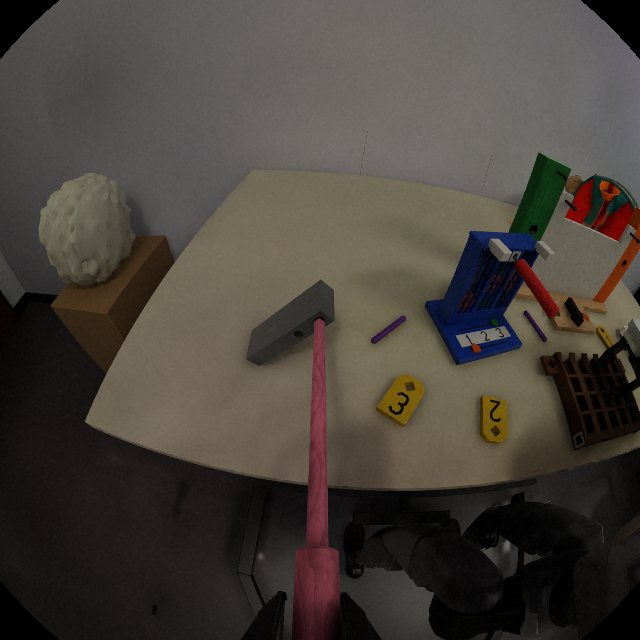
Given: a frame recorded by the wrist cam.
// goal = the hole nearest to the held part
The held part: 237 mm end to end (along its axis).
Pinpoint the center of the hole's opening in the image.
(319, 320)
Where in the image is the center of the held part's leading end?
(319, 320)
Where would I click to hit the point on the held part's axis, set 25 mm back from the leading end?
(319, 334)
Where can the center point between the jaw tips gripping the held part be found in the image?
(316, 595)
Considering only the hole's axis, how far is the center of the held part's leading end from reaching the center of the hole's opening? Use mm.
1 mm
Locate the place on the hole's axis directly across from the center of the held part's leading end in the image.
(319, 321)
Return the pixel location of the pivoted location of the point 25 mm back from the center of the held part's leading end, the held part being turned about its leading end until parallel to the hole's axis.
(319, 341)
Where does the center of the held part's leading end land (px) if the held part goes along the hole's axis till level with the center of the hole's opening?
(319, 319)
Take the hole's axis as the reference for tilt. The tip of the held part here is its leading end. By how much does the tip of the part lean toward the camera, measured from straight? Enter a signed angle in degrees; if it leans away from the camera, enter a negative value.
-20°
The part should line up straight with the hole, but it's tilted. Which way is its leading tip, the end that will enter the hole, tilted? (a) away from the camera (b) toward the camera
a
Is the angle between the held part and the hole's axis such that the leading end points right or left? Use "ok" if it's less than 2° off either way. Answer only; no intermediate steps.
ok
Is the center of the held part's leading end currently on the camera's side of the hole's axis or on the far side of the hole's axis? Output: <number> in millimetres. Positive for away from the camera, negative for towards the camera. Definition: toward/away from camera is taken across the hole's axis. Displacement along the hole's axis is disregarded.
-2
